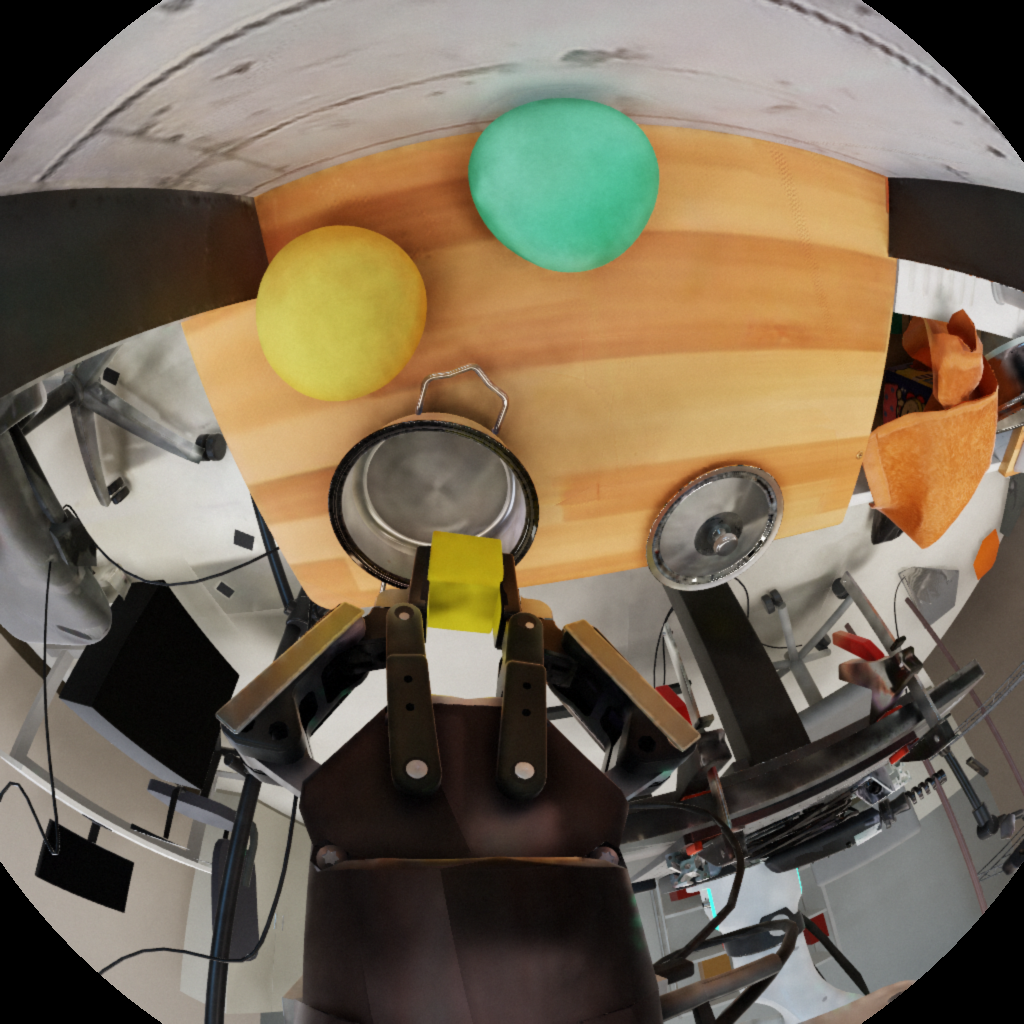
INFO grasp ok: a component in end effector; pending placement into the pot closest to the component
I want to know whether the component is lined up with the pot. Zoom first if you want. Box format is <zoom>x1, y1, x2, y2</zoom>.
<zoom>260, 300, 660, 700</zoom>
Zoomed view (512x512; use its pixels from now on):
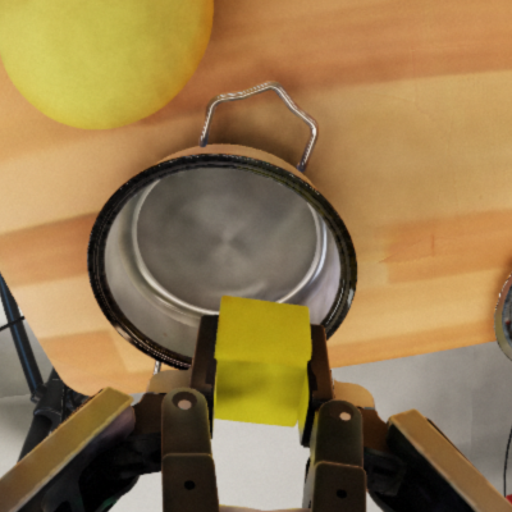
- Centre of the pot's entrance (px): [220, 282]
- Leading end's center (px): [259, 331]
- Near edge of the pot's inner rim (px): [229, 160]
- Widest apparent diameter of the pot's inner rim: 261 px
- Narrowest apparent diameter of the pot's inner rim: 213 px
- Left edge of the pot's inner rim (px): [92, 270]
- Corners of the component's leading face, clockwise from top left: [221, 293], [309, 305], [293, 365], [213, 355]
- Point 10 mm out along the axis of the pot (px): [217, 299]
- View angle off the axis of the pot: 37°
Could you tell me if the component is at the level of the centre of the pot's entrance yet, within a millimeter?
No
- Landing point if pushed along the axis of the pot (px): [260, 298]
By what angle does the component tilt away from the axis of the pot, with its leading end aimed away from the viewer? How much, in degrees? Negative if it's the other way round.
-1
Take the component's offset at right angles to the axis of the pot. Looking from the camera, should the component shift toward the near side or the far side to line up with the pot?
Near side
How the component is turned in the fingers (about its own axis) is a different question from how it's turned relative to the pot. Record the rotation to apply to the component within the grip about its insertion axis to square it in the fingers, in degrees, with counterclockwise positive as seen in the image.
+3°
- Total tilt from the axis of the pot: 1°
